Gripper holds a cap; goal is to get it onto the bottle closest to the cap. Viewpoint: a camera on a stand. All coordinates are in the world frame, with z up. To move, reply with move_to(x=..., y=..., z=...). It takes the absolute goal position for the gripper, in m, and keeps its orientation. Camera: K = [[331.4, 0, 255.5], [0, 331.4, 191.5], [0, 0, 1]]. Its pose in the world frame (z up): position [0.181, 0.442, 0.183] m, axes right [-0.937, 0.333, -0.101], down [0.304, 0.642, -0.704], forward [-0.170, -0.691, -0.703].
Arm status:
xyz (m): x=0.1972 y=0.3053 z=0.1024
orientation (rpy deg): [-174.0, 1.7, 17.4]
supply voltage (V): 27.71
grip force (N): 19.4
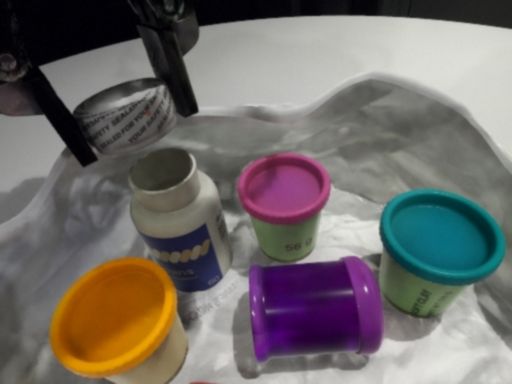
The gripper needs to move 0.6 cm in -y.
move_to(x=0.1972, y=0.2993, z=0.1024)
